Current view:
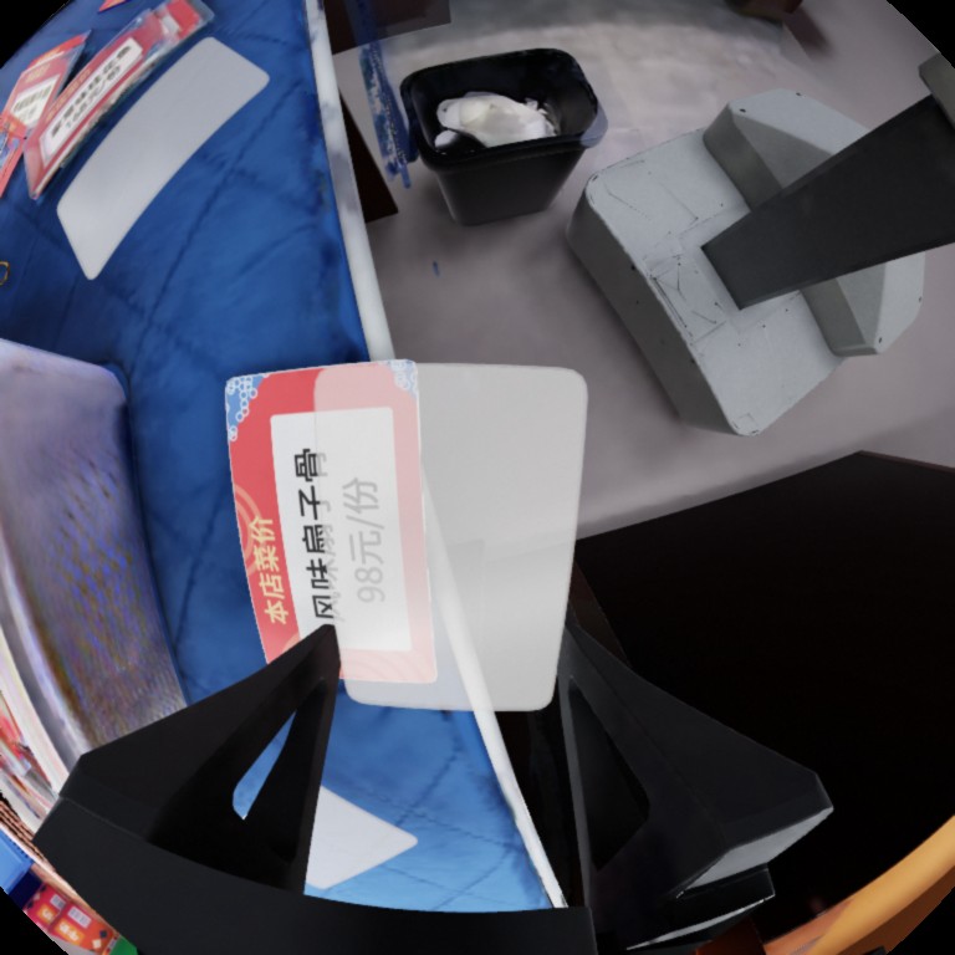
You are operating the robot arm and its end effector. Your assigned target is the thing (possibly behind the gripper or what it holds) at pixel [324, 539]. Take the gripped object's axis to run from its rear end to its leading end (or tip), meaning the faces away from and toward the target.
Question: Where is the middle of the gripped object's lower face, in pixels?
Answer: (447, 567)

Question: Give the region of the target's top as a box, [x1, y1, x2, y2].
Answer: [222, 356, 439, 685]

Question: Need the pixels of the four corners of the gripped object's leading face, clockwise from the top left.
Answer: (315, 364), (587, 369), (549, 706), (349, 698)

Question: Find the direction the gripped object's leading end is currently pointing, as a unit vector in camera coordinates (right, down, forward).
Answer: [0.00, -0.26, 0.96]

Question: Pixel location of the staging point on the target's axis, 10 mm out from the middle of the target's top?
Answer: (310, 551)

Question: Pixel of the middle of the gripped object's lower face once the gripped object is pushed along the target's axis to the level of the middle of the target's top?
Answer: (449, 559)

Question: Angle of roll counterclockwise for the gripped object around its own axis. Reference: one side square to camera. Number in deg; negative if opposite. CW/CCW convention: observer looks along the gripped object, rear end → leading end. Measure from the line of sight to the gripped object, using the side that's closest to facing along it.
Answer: +7.1

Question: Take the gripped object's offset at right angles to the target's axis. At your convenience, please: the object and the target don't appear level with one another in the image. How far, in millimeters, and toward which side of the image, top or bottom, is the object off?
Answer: Toward the bottom, 4.3 mm

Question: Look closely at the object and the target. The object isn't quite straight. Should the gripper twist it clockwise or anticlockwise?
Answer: anticlockwise

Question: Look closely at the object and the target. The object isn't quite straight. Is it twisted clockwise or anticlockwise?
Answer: clockwise

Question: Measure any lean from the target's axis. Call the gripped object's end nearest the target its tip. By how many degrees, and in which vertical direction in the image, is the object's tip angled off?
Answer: 6.0° up
